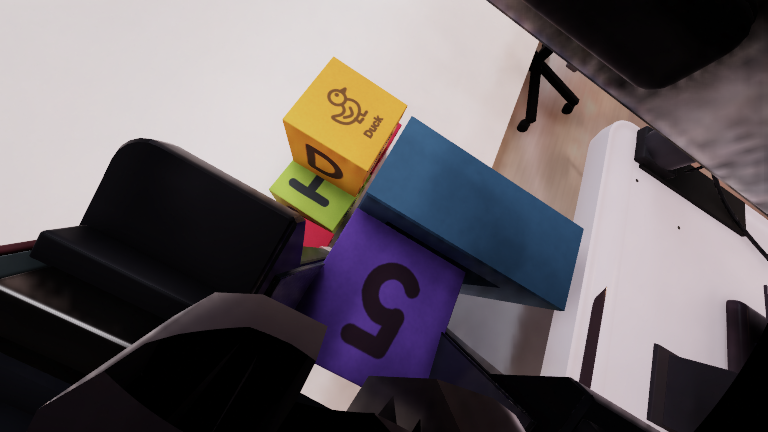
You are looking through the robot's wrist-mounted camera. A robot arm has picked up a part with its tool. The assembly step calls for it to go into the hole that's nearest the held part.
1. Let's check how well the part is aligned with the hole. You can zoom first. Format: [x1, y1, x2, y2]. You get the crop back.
[200, 110, 520, 430]
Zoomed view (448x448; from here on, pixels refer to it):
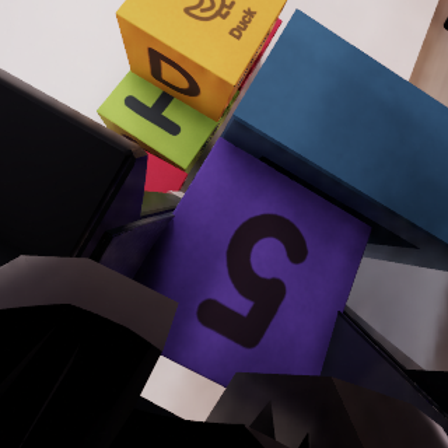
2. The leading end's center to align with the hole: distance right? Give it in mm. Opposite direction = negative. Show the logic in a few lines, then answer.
Leading end at (270, 196), hole at (307, 207)
Gap along the axis ≈ 2.3 mm
Pushed straight in, it lands at (273, 190)
Its miss has a component of 38.6 px left
Scale that way ≈ 2.96 px/mm
Offset = 38.6 / 2.96 = 13.0 mm
=> 13.0
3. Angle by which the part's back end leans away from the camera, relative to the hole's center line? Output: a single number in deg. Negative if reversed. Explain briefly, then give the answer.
If it were straight, the part would be seen about 78° from end-on
It's seen about 74° from end-on
Its back end leans 78 - 74 = 4° towards the camera, so its leading end points away from the camera
=> -4
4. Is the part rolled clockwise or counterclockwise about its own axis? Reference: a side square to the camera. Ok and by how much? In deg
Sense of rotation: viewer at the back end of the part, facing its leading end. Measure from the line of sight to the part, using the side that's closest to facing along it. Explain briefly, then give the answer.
Across its leading end, its midline runs from (207, 158) to (330, 231)
Square to the camera, that would run from (206, 163) to (337, 230)
So it's rolled about 12° clockwise
=> 12° clockwise
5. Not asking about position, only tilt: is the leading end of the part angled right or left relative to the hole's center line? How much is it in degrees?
1° left
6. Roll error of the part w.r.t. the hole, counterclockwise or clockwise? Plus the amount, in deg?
0°
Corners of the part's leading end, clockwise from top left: (219, 135), (373, 227), (302, 234), (198, 174)
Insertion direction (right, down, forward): [0.46, -0.83, 0.31]
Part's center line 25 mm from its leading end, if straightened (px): (235, 264)
